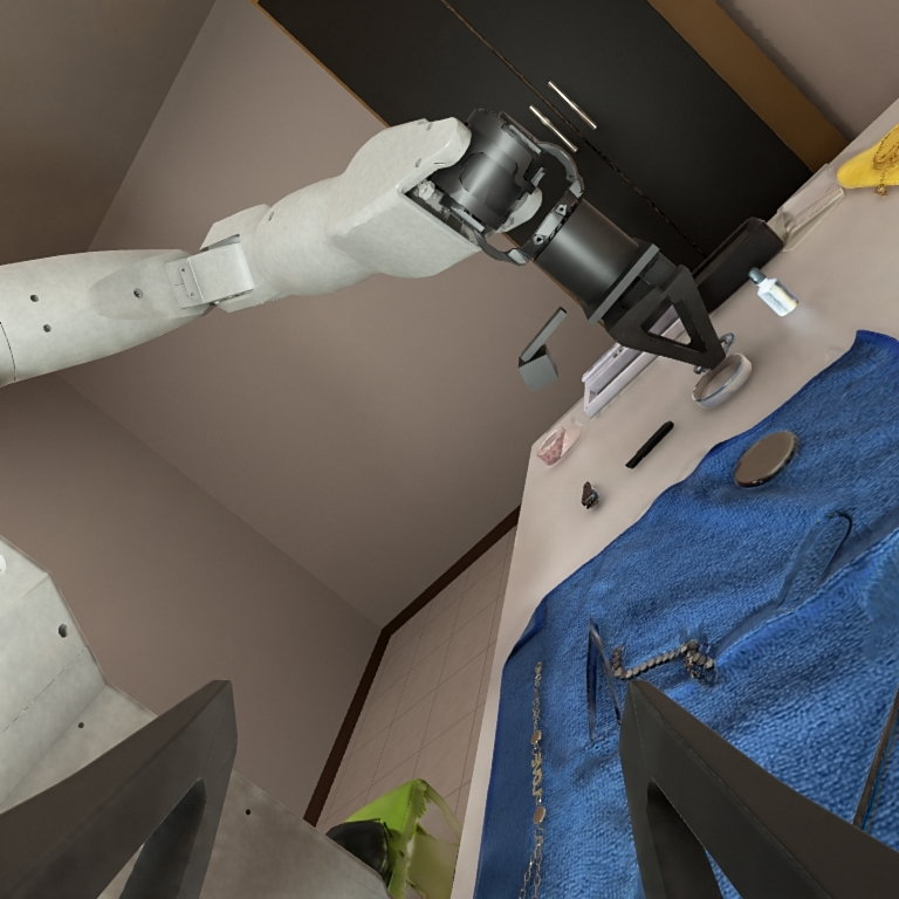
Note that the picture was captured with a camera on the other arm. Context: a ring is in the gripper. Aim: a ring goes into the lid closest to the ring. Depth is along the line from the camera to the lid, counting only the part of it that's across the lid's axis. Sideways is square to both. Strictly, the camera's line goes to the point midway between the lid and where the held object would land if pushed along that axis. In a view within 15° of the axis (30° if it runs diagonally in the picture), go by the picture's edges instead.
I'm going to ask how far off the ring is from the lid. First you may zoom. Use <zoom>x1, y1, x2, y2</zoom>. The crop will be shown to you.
<zoom>660, 300, 800, 440</zoom>
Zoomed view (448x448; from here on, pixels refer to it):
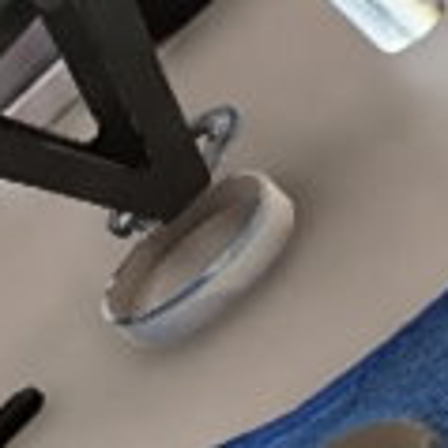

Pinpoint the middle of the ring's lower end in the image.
(177, 176)

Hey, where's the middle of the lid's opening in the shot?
(182, 246)

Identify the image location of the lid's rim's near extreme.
(207, 271)

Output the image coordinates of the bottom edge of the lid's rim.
(109, 313)

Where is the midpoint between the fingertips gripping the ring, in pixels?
(166, 189)

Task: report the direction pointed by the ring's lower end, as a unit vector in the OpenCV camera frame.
[0.79, 0.60, 0.12]

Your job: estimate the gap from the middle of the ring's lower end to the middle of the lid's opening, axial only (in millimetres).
9

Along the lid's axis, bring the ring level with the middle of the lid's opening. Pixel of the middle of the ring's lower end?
(202, 200)

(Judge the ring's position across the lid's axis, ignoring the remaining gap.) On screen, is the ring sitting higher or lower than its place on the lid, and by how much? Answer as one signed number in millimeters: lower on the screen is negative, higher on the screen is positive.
+11 mm

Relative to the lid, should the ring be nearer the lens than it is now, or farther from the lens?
Nearer

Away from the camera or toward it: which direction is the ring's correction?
Toward the camera.

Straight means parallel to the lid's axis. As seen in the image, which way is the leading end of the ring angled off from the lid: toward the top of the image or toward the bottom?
top

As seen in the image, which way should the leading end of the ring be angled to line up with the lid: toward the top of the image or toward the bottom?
bottom

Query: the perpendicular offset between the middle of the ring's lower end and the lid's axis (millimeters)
18

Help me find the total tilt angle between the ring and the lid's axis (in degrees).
4
